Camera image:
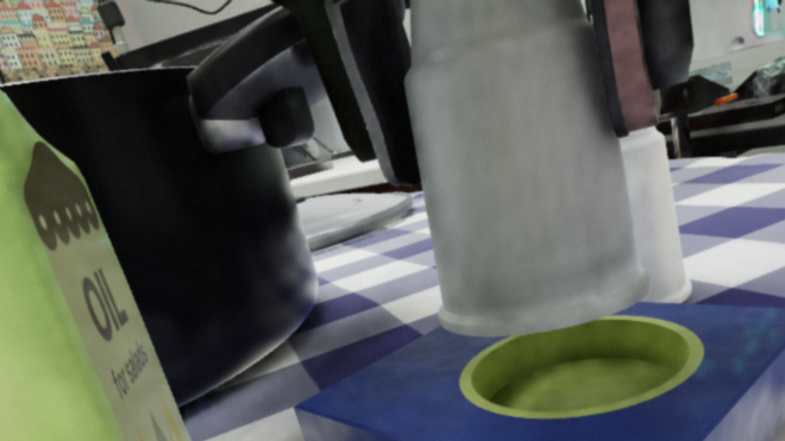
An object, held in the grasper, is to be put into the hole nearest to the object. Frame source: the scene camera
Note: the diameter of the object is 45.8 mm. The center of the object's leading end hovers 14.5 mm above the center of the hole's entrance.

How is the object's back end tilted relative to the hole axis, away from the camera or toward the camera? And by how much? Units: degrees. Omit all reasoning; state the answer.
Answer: away, 3.4°
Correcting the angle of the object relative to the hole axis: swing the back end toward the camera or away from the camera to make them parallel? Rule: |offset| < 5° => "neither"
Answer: neither
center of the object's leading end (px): (541, 301)
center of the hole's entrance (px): (575, 359)
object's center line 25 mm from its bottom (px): (521, 187)
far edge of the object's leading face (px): (539, 279)
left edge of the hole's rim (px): (471, 376)
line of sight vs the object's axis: 75.6°
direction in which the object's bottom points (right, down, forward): [0.21, 0.94, 0.28]
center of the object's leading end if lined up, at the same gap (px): (564, 298)
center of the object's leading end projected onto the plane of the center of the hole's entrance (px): (552, 361)
